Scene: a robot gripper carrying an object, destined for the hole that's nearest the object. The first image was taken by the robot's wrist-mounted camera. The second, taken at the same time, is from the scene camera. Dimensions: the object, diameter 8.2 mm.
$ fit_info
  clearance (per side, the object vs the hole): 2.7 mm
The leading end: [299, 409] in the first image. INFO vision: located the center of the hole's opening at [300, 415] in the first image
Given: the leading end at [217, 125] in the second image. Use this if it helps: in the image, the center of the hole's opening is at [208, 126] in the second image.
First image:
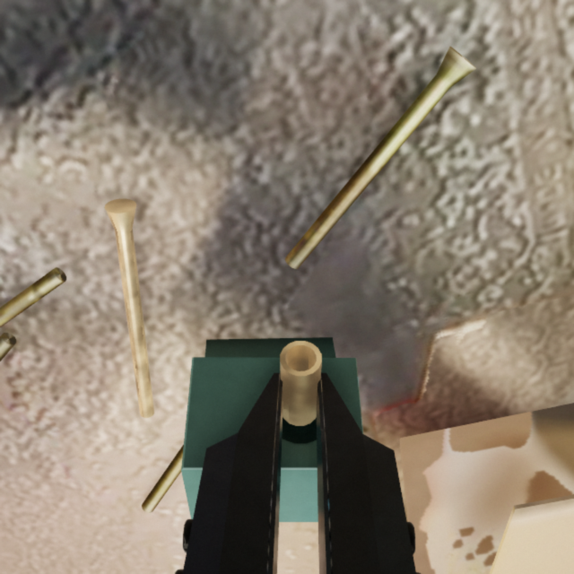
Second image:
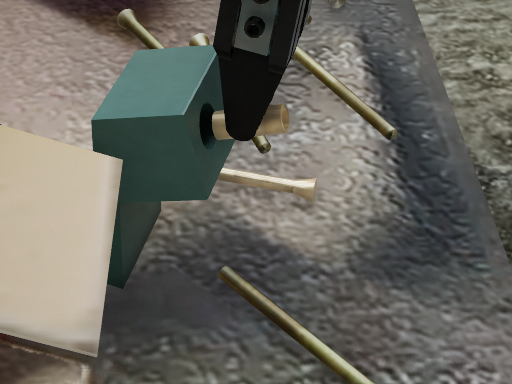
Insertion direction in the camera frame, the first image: [-0.02, 0.66, 0.75]
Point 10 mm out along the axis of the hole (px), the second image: [240, 124]
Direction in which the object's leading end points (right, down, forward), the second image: [-0.94, 0.08, 0.33]

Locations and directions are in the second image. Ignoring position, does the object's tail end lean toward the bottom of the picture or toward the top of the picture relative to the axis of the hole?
Up

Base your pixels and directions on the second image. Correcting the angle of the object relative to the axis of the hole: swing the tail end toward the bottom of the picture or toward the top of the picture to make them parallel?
Down
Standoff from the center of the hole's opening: 3 mm

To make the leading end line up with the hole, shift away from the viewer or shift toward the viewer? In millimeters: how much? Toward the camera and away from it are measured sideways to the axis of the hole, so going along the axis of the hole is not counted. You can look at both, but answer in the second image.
0 mm

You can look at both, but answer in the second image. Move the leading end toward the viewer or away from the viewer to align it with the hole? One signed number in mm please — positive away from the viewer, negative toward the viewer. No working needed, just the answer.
0
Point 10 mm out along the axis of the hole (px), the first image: [301, 391]
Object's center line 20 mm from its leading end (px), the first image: [300, 359]
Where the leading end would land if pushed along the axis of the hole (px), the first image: [299, 415]
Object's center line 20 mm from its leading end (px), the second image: [282, 118]
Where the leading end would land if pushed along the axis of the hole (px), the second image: [208, 126]

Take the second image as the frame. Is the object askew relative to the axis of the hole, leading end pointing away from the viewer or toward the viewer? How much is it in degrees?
Away, 0.2°
